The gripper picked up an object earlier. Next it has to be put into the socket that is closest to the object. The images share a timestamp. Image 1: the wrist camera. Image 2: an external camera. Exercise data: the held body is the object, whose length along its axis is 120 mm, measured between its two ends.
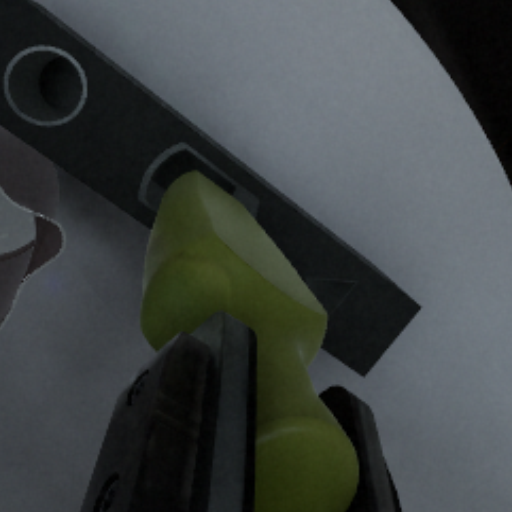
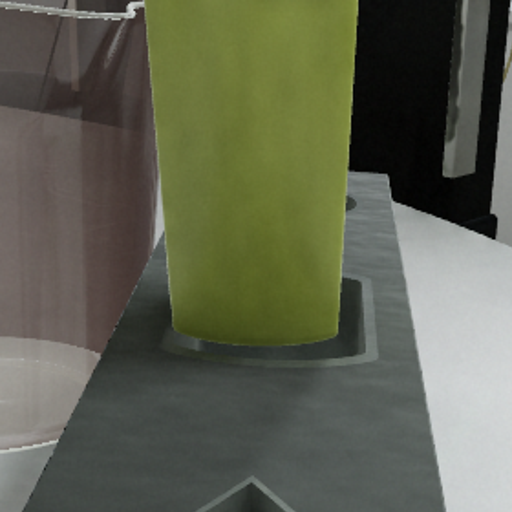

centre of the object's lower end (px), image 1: [202, 209]
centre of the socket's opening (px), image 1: [200, 199]
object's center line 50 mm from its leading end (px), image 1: [220, 265]
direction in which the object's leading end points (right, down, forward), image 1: [-0.17, -0.20, 0.96]
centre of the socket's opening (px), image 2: [276, 309]
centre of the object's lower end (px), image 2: [260, 307]
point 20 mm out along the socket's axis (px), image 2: [280, 175]
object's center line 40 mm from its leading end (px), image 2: [259, 20]
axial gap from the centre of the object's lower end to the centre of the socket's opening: 1.2 mm
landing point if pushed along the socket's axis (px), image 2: [260, 315]
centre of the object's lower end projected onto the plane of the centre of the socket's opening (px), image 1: [202, 208]

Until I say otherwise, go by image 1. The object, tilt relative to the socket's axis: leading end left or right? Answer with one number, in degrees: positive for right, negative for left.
0

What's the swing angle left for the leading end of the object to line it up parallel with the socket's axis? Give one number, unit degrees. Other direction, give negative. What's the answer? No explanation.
0

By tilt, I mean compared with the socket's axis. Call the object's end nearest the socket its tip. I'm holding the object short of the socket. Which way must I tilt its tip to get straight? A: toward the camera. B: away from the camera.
B

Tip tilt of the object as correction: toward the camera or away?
As correction, the tip should be tilted 3° away from the camera.

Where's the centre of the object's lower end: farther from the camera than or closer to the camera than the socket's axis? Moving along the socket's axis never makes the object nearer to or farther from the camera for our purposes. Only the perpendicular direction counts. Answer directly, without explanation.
farther

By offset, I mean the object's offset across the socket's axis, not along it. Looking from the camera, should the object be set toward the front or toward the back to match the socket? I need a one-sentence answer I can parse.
It should be set toward the front.

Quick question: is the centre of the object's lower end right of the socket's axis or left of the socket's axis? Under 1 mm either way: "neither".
neither
